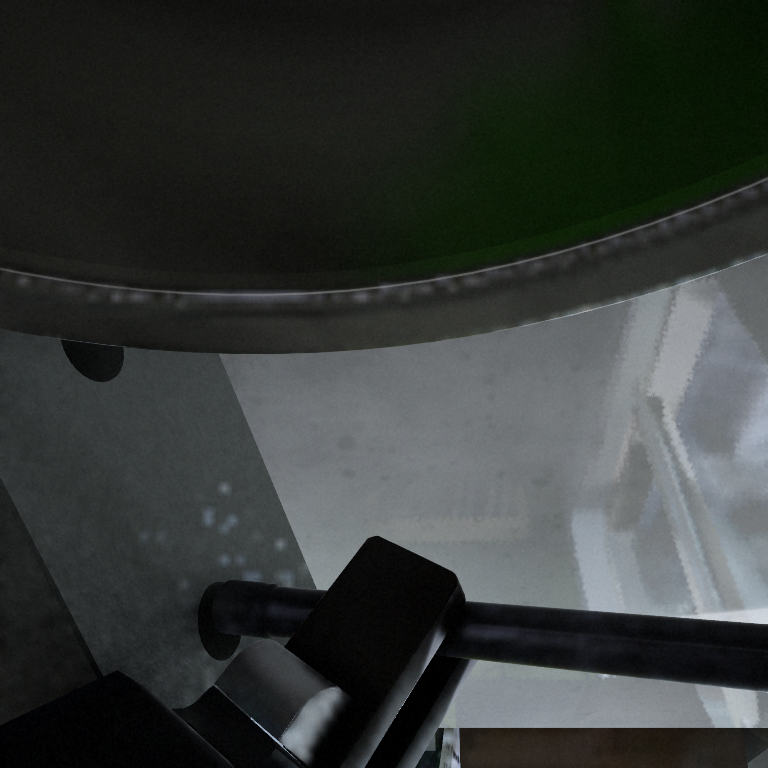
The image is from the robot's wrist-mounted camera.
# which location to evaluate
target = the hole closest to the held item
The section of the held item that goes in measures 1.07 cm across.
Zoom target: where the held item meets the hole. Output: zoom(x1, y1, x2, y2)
zoom(170, 520, 350, 700)
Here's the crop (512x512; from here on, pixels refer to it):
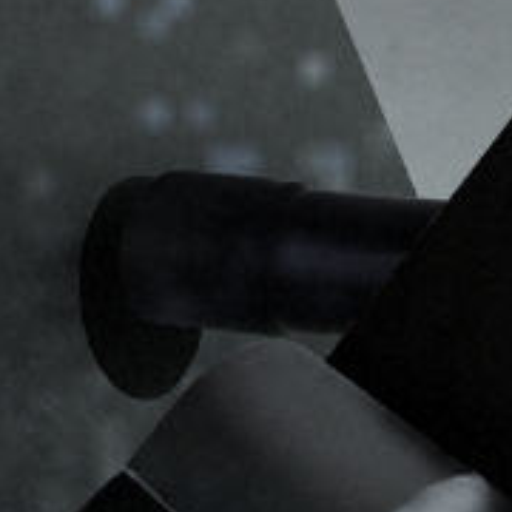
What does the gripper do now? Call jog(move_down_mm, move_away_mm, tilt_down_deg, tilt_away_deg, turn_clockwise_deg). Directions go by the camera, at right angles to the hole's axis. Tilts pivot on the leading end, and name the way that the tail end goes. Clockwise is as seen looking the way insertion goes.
jog(2.6, 1.6, -13, 1, 0)
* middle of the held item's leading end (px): (161, 244)
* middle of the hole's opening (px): (145, 285)
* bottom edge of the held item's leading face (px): (154, 320)
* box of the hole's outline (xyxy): [78, 175, 206, 400]
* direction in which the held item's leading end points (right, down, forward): [-0.93, 0.04, 0.37]
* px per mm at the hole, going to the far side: 8.1
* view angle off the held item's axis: 55 deg
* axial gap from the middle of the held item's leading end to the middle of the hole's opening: 2.9 mm
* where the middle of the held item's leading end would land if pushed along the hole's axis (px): (129, 250)
